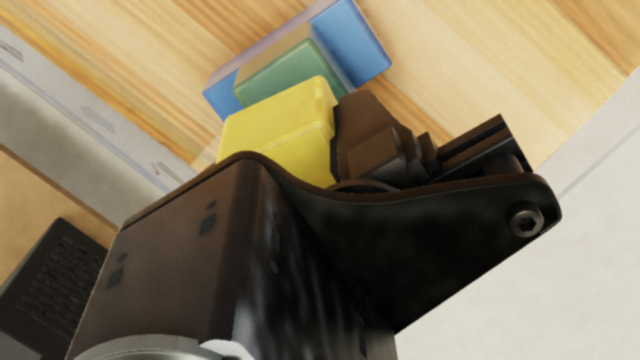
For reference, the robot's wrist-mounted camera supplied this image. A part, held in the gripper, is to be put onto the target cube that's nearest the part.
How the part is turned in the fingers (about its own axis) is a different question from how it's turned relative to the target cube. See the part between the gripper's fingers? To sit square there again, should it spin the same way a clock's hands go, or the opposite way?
It should spin the opposite way to a clock's hands, by 7°.
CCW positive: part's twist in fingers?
-7°
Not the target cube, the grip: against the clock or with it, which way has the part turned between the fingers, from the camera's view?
with
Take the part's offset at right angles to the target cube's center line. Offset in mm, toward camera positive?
-2.3 mm
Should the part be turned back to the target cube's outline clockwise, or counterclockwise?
counterclockwise
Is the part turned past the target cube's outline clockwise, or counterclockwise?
clockwise
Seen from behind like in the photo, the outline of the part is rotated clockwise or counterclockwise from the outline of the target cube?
clockwise
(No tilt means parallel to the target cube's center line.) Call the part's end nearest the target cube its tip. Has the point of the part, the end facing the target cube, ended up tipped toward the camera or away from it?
Toward the camera
